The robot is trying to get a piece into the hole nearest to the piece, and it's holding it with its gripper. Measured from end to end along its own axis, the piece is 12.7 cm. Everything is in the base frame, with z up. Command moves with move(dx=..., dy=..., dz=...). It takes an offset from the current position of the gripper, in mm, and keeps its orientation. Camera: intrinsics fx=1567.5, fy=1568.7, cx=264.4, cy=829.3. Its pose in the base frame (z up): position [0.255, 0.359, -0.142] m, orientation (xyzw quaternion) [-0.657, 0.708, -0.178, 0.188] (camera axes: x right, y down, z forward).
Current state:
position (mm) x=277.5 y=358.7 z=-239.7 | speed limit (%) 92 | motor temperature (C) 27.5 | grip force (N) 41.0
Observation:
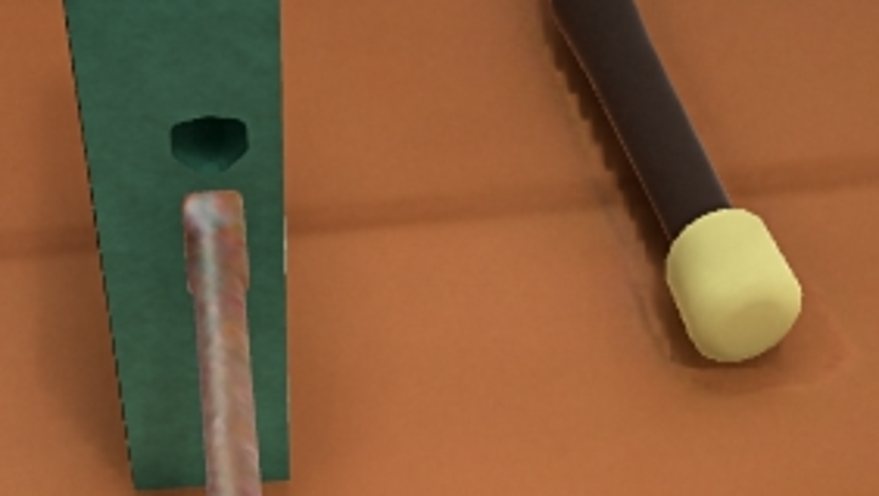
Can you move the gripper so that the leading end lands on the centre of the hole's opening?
move(dx=9.6, dy=-0.1, dz=-1.8)
